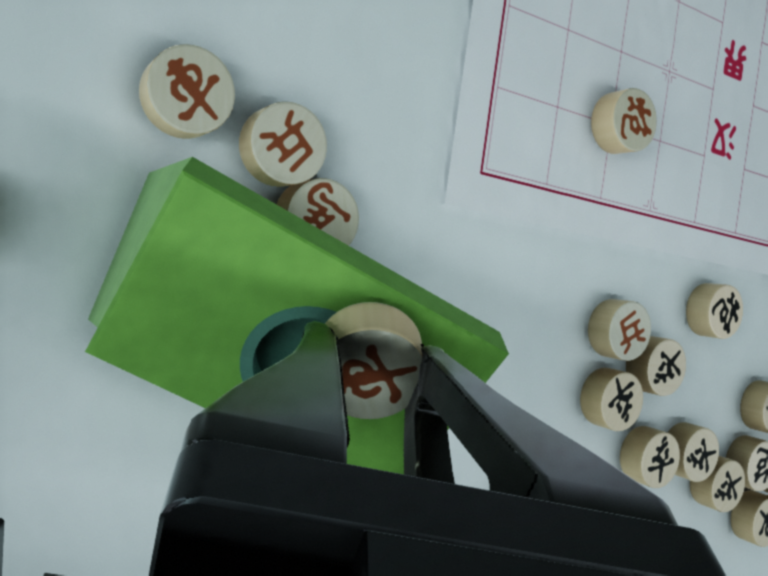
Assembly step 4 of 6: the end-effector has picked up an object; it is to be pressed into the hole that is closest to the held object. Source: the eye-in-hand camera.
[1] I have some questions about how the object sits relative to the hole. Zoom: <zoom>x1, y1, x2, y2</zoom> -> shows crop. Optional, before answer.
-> <zoom>180, 170, 560, 550</zoom>
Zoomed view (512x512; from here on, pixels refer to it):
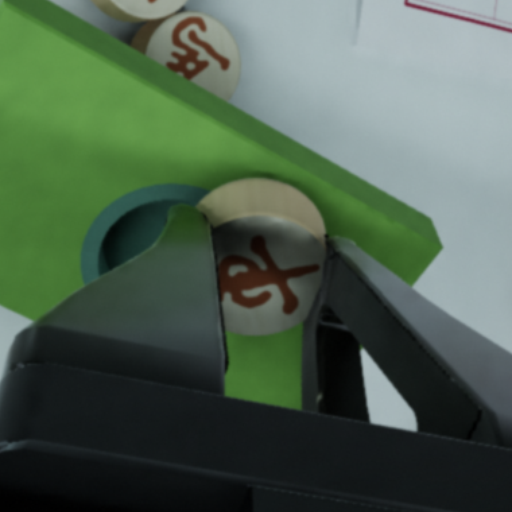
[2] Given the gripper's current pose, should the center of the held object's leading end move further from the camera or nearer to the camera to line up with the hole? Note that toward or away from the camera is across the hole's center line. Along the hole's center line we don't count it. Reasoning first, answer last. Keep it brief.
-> Leading end at [254, 235], hole at [173, 266]
Gap along the axis ≈ 4.4 mm
Pushed straight in, it lands at [253, 223]
Its miss has a component of 42.8 px nearer to the camera
Scale that way ≈ 4.79 px/mm
Offset = 42.8 / 4.79 = 8.9 mm
=> Further
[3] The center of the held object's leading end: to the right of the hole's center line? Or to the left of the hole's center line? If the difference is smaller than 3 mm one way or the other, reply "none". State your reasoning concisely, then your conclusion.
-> Leading end at [254, 235], hole at [173, 266]
Gap along the axis ≈ 4.4 mm
Pushed straight in, it lands at [253, 223]
Its miss has a component of 79.7 px to the right
Scale that way ≈ 5.53 px/mm
Offset = 79.7 / 5.53 = 14.4 mm
=> Right
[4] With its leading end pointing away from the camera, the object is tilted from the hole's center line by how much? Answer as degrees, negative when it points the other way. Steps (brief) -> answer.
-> If it were straight, the object would be seen about 30° from end-on
It's seen about 34° from end-on
Its rear end leans 34 - 30 = 4° further from the camera, so its leading end points nearer to the camera
=> -4
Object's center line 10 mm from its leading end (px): [256, 269]
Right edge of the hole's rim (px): [248, 266]
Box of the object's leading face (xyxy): [184, 175, 324, 292]
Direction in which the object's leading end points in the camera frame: [-0.06, -0.49, 0.87]
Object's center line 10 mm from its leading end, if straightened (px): [256, 265]
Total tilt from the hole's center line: 5 degrees
